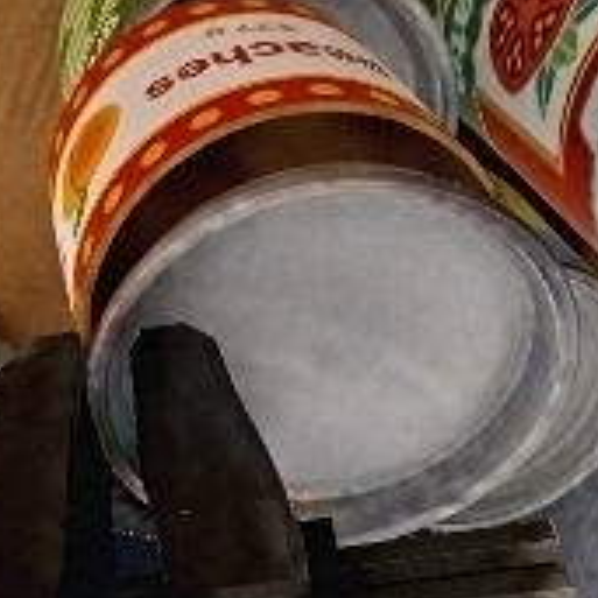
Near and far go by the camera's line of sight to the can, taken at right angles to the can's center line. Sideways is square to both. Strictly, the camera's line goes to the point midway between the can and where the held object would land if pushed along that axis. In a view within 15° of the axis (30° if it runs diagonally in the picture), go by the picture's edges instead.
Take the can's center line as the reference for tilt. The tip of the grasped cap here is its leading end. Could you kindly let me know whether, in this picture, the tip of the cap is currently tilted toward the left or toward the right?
The tip is tilted toward the right.

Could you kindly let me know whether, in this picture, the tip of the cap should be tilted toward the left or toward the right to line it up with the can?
The tip should be tilted toward the left.

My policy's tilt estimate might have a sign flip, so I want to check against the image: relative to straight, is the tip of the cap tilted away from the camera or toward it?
The tip is tilted toward the camera.

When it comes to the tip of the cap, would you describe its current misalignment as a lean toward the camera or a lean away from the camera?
Toward
